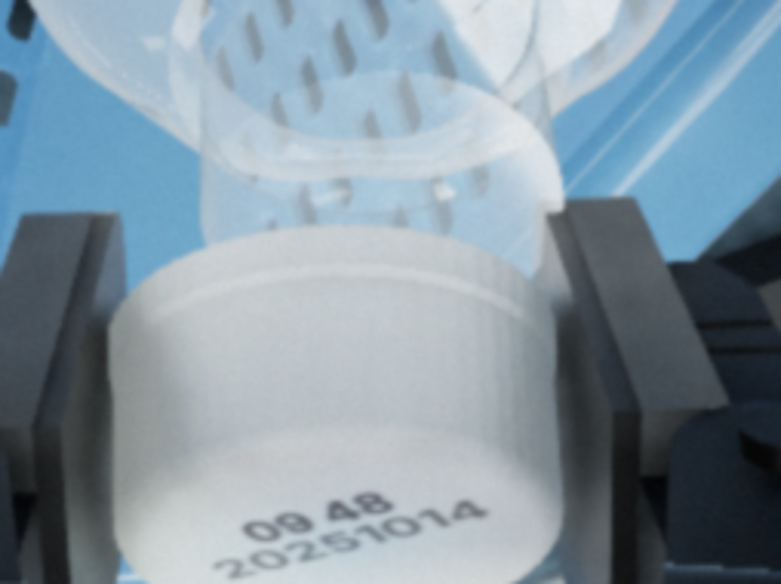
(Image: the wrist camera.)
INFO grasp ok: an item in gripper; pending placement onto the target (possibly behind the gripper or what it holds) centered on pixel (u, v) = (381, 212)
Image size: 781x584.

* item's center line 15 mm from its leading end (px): [339, 547]
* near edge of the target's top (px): [374, 69]
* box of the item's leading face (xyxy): [106, 221, 554, 443]
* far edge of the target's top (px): [388, 340]
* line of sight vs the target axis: 43°
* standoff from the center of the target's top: 5.7 mm
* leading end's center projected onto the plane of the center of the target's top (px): [328, 282]
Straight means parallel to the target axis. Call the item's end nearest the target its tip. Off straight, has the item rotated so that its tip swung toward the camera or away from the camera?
Toward the camera
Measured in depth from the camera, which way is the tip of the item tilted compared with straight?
Toward the camera
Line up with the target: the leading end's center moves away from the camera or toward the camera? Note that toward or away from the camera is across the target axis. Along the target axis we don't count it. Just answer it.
toward
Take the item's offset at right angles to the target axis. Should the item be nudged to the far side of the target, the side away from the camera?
No
